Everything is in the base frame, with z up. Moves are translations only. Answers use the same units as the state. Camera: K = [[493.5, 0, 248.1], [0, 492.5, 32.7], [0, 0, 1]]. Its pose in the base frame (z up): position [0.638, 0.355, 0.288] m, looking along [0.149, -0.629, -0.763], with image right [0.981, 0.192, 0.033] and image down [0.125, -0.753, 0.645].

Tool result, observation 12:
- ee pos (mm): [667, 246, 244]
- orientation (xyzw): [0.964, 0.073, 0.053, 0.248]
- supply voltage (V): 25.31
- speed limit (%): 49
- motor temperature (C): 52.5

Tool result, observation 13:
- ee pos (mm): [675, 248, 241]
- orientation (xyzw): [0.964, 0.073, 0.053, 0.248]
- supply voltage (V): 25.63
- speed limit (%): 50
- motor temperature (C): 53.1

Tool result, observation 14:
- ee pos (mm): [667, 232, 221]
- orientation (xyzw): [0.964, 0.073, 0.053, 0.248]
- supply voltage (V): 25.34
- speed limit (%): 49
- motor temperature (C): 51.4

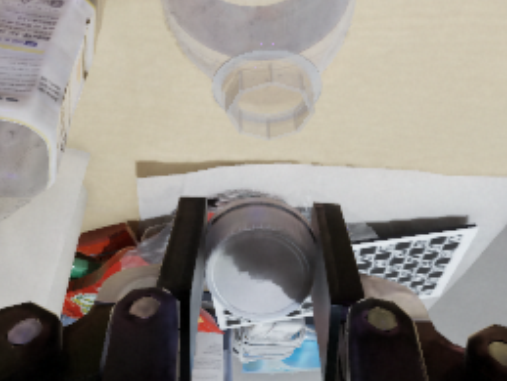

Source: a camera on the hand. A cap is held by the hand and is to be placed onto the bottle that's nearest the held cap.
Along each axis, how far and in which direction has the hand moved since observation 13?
[-8, -16, -20]
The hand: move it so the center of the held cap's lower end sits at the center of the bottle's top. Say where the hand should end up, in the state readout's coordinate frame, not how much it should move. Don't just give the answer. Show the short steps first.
Now at [667, 232, 221]
Move by [0, 20, -27]
x: 667 + 0 = 667
y: 232 + 20 = 252
z: 221 - 27 = 194
Answer: [667, 252, 194]
